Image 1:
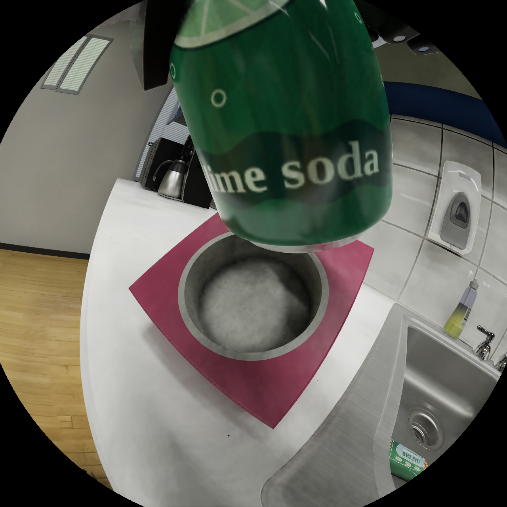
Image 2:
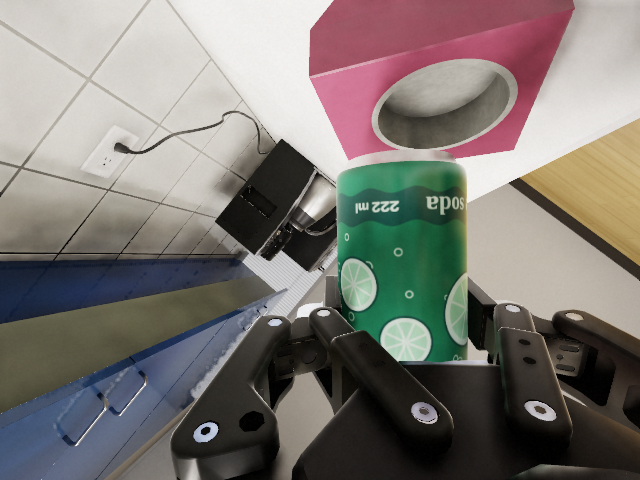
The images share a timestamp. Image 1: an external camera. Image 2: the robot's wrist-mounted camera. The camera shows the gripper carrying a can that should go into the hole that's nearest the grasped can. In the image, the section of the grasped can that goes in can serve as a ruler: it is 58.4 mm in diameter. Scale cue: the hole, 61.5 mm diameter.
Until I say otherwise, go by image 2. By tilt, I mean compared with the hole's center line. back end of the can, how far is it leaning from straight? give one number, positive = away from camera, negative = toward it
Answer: +18°
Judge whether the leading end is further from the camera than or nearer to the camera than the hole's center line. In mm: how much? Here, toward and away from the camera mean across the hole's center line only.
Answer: 11.2 mm nearer
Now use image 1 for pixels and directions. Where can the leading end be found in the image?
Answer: (307, 212)
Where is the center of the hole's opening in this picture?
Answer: (251, 281)
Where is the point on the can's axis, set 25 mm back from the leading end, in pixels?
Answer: (294, 142)
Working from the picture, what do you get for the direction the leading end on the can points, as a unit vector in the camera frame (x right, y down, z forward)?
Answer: [0.26, 0.78, 0.57]
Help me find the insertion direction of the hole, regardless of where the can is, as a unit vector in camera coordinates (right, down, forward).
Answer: [0.06, 0.63, 0.77]
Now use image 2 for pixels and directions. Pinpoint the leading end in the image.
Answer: (398, 161)
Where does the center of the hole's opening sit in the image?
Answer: (439, 114)
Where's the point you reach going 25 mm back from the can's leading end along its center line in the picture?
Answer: (398, 214)
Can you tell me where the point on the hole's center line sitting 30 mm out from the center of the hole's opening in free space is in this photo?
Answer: (445, 167)
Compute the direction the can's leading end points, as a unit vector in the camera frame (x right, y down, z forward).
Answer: [-0.02, -1.00, -0.03]
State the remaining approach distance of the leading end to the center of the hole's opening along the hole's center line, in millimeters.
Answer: 28.9 mm
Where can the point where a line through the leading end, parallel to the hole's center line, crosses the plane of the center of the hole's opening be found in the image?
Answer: (394, 109)
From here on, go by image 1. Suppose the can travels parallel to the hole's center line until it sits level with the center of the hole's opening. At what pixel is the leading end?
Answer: (297, 261)
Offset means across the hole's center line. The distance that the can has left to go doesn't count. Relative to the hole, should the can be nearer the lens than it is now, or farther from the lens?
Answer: Nearer
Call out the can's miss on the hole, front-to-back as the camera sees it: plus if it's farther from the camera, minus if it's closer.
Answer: +12.6 mm
